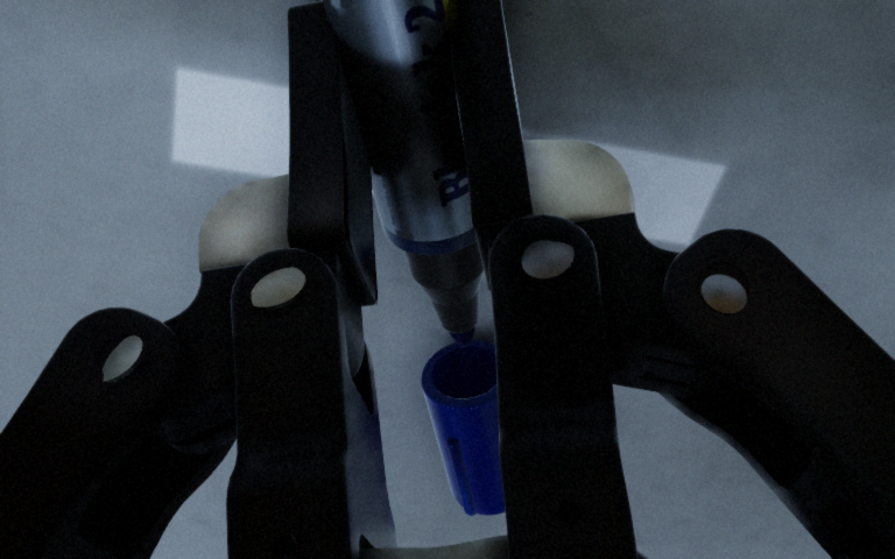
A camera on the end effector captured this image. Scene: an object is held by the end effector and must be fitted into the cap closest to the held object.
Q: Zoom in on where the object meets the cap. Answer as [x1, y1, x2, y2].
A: [330, 180, 600, 450]
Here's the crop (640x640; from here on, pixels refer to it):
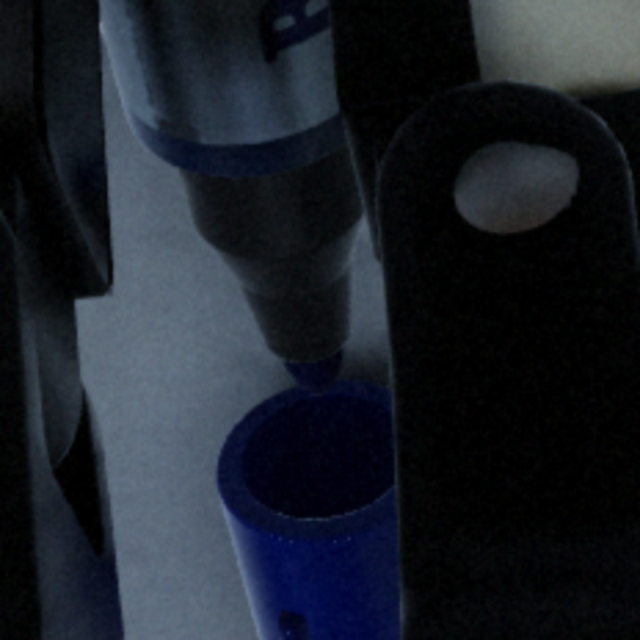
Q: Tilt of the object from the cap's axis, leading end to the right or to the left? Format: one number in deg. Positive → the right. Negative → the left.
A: 0
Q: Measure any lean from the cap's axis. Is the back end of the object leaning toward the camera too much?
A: Yes
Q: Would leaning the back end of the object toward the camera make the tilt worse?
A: Yes
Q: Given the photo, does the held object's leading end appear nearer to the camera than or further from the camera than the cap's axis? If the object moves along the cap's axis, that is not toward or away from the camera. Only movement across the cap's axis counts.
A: nearer
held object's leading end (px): (320, 390)
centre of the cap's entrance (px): (324, 455)
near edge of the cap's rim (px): (337, 516)
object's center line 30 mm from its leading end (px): (260, 97)
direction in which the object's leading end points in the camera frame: [0.15, 0.70, 0.70]
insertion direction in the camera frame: [0.16, 0.75, 0.64]
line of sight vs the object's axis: 42°
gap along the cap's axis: 9 mm
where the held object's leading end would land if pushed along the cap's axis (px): (337, 474)
